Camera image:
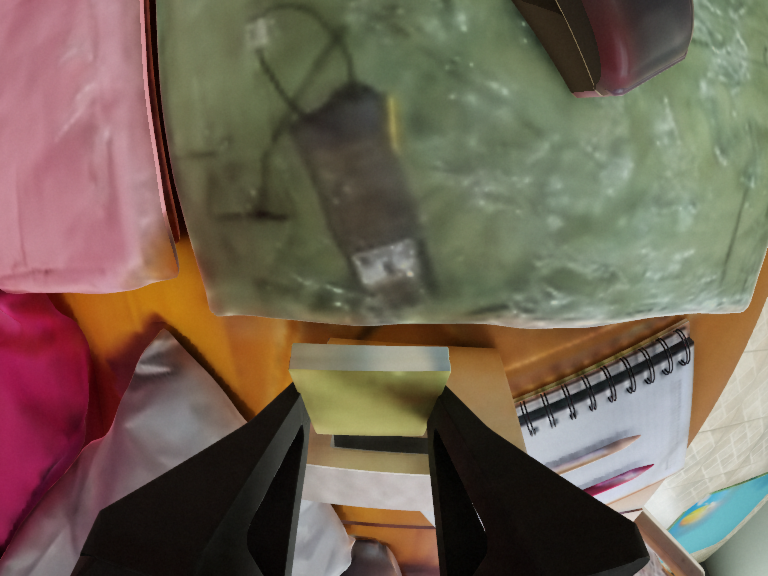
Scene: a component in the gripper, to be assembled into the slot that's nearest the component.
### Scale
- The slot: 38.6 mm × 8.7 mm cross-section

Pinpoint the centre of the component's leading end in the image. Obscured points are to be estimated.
(369, 426)

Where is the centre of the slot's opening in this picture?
(382, 443)

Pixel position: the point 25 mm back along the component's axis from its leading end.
(370, 400)

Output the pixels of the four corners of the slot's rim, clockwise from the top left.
(333, 430), (432, 438), (433, 455), (329, 447)

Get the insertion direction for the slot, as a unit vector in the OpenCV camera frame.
[-0.04, 0.89, 0.45]

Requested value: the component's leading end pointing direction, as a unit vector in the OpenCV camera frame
[-0.03, 0.62, 0.78]

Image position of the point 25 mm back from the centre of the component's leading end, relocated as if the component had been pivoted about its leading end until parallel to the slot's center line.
(371, 371)

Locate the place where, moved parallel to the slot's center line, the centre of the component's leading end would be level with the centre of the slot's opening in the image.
(369, 448)

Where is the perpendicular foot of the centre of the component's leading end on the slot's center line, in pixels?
(383, 421)

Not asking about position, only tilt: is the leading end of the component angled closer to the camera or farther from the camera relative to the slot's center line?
farther

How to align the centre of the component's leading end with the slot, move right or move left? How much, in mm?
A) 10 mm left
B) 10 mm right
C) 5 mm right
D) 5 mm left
C

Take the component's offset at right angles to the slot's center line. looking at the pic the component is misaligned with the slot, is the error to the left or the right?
to the left

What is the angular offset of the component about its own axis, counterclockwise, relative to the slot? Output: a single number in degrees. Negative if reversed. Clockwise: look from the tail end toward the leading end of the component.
5

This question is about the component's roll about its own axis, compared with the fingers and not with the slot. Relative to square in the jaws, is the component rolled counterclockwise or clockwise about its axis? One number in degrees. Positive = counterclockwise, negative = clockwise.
0

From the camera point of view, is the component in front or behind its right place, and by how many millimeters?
In front, 3 mm

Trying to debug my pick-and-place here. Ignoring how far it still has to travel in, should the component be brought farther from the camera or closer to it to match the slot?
Farther
